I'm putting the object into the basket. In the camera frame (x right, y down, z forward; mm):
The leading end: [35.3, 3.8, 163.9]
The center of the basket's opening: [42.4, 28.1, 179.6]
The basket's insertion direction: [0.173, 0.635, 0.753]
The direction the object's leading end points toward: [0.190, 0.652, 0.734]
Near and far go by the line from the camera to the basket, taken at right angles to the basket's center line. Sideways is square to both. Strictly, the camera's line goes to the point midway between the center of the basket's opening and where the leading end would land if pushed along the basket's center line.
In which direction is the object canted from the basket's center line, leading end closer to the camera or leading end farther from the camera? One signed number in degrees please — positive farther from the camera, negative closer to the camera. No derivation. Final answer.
-1

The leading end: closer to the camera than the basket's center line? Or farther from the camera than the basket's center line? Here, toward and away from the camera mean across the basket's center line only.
Farther

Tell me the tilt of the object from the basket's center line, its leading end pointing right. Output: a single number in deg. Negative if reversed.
1

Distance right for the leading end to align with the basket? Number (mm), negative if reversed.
3
